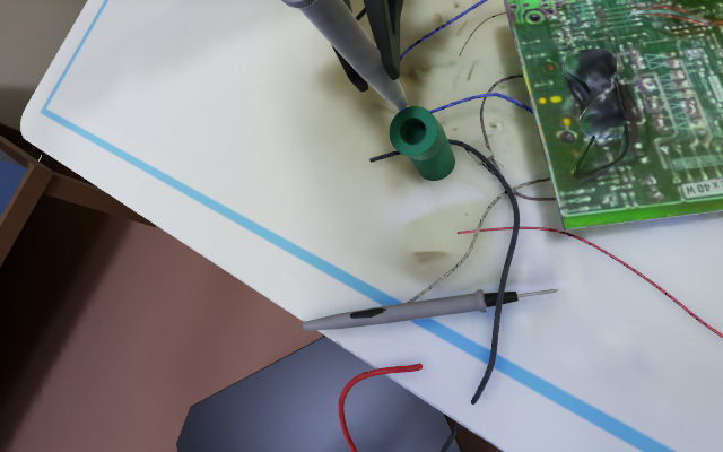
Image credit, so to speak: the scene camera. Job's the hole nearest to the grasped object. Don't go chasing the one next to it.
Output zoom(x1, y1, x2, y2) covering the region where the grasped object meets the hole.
zoom(330, 30, 470, 170)
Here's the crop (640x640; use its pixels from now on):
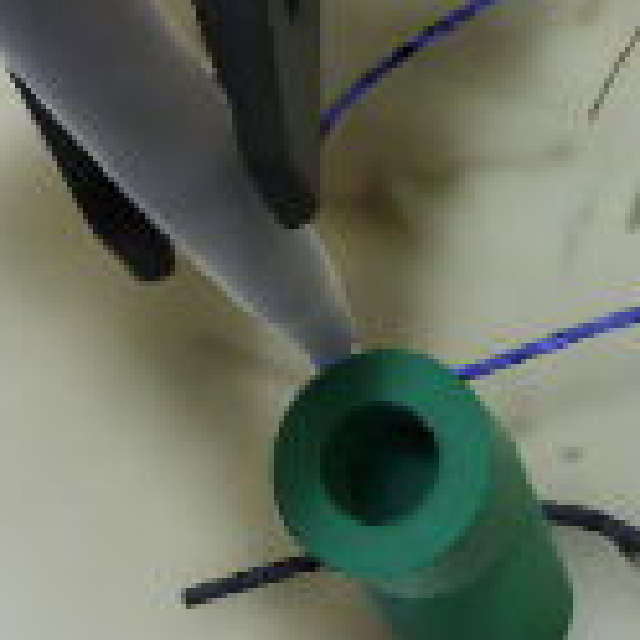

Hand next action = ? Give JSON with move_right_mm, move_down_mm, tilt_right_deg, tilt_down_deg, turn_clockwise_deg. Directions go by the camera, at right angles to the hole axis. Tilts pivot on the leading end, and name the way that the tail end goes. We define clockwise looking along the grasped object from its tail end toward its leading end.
{"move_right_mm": 4.2, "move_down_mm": 13.4, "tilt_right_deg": -2, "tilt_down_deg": 3, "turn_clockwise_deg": 0}
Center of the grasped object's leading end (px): (331, 337)
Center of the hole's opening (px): (378, 463)
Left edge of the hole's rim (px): (319, 466)
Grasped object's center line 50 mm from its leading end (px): (210, 188)
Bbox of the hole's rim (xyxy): [320, 402, 438, 525]
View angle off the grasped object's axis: 19°
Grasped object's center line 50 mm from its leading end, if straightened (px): (195, 216)
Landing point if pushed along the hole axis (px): (344, 348)
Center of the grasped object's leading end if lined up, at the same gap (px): (367, 455)
